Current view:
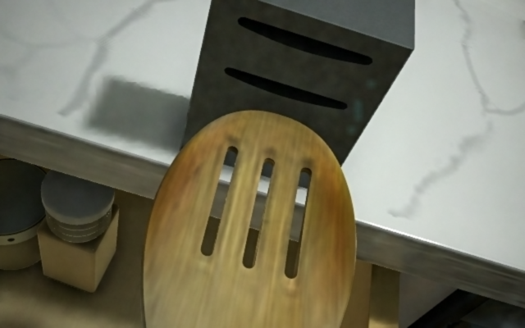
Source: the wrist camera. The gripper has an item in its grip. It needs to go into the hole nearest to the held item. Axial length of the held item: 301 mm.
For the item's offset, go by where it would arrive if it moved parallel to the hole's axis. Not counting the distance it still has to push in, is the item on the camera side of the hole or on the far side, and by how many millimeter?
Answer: On the camera side, 3.5 mm.
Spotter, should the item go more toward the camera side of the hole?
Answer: No
